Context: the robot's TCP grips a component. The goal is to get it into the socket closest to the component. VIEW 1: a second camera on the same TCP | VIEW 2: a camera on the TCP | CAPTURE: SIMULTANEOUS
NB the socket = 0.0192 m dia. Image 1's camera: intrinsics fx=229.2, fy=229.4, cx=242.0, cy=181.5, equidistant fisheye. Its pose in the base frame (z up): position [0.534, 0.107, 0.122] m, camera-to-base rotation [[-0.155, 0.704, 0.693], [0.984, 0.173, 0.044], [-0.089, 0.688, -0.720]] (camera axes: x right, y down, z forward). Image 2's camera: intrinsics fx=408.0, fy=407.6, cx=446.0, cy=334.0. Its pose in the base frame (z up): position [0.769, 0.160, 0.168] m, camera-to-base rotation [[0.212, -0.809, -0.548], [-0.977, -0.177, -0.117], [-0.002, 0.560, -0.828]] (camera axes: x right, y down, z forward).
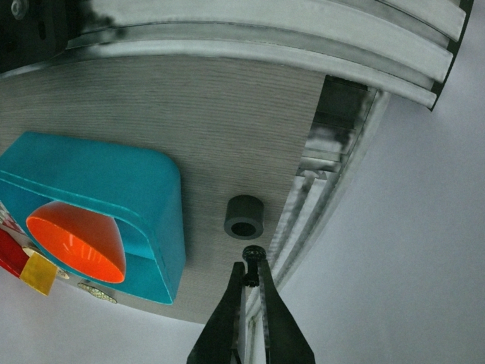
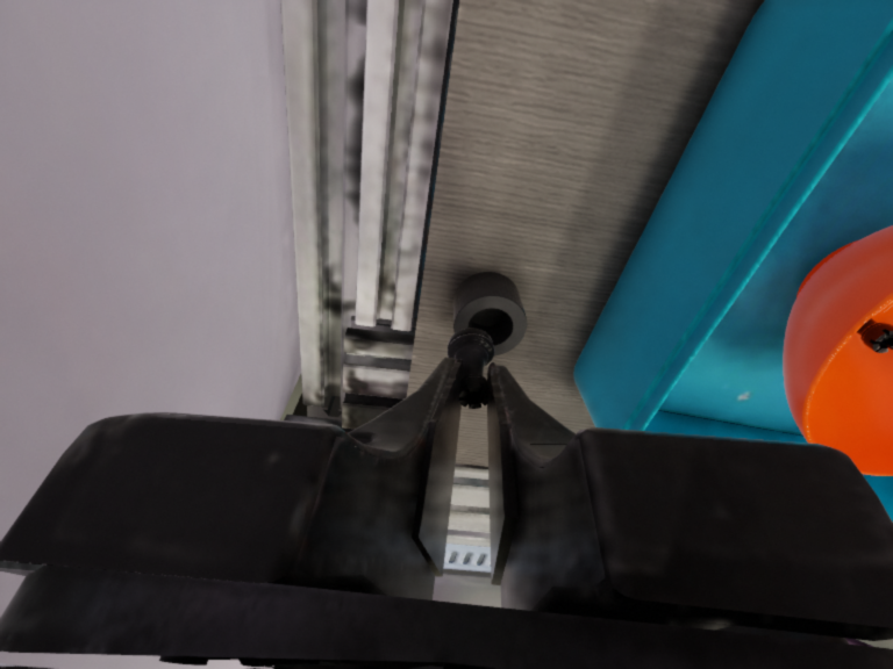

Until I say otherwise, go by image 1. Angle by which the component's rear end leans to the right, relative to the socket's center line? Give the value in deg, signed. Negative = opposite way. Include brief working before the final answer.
Leading end at (254, 251)
20 mm back along its center line: (252, 275)
If it were straight, that would be at (252, 276)
The difference has a component of 0.6 px to the left
At about 1.46 px/mm, that's 0.6 / 1.46 = 0.4 mm
Its rear end leans asin(0.4 / 20) = 1° that way, so its leading end points to the right
Answer: -1
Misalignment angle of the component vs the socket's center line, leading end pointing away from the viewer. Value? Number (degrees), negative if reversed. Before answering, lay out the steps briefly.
If it were straight, the component would be seen about 61° from end-on
It's seen about 55° from end-on
Its rear end leans 61 - 55 = 6° toward the viewer, so its leading end points away from the viewer
Answer: 6
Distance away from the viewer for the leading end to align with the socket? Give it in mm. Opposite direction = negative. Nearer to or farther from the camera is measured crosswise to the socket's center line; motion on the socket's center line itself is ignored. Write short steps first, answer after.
Image 1: leading end at (254, 251), socket at (243, 229)
Image 2: leading end at (470, 344), socket at (490, 327)
Let g be the gap along the axis, d the offset away from image 1's camera, and s the offset to the right in image 1
s ≈ 9.7 mm
In image 1 it looks 15.4 mm out along the axis: 0.83 g + 0.56 d - 0.02 s = 15.4
In image 2 it looks 5.2 mm out along the axis: 0.55 g - 0.8 d - 0.22 s = 5.2
Solving: g = 17.1 mm, d = 2.6 mm
Answer: -2.6
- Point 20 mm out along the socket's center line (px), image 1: (241, 252)
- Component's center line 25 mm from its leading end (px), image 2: (474, 393)
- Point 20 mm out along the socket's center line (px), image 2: (495, 356)
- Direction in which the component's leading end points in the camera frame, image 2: [-0.01, -0.64, 0.76]
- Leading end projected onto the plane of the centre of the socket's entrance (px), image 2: (468, 320)
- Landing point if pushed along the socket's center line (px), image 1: (255, 232)
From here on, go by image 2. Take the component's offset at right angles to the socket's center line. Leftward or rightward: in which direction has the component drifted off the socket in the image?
Leftward
